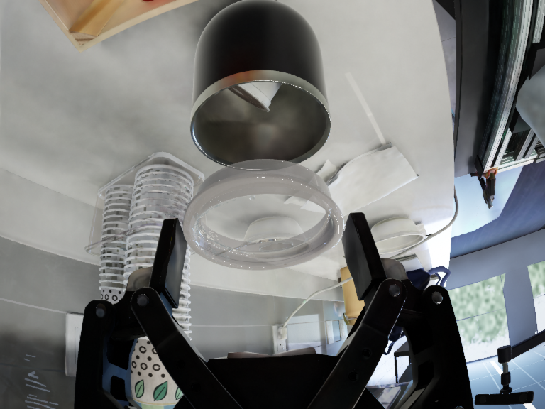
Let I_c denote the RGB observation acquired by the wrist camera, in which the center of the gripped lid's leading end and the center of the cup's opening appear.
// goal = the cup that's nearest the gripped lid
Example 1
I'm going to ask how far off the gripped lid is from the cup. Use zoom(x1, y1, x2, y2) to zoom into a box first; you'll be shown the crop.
zoom(170, 40, 410, 280)
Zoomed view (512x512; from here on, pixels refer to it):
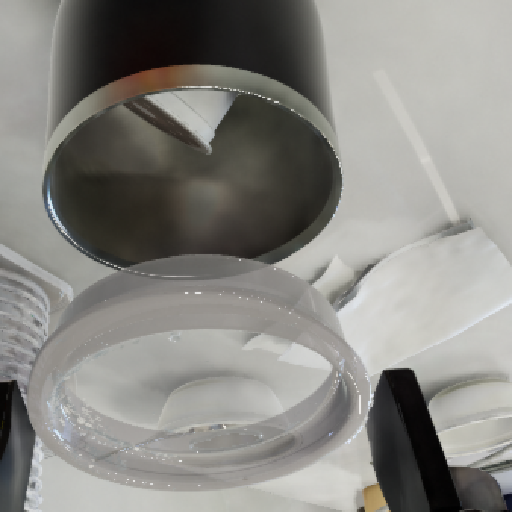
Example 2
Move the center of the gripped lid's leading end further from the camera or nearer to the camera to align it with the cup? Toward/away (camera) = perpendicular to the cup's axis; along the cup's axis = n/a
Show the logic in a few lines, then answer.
Leading end at [199, 361], cup at [193, 201]
Gap along the axis ≈ 40.0 mm
Pushed straight in, it lands at [193, 228]
Its miss has a component of 26.9 px further from the camera
Scale that way ≈ 2.29 px/mm
Offset = 26.9 / 2.29 = 11.7 mm
Answer: Nearer
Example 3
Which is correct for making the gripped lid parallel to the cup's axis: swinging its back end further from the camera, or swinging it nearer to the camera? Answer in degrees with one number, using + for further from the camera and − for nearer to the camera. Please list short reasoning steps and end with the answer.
If it were straight, the gripped lid would be seen about 66° from end-on
It's seen about 54° from end-on
Its back end leans 66 - 54 = 12° nearer to the camera, so its leading end points further from the camera
Answer: 12
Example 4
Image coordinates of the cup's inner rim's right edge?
[336, 198]
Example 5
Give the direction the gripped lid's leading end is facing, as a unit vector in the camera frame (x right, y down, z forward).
[-0.06, -0.79, 0.61]
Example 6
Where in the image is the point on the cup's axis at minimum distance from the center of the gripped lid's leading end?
[199, 339]
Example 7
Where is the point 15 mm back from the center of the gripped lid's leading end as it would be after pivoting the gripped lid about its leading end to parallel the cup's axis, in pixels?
[201, 419]
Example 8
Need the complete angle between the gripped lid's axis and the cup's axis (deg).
12
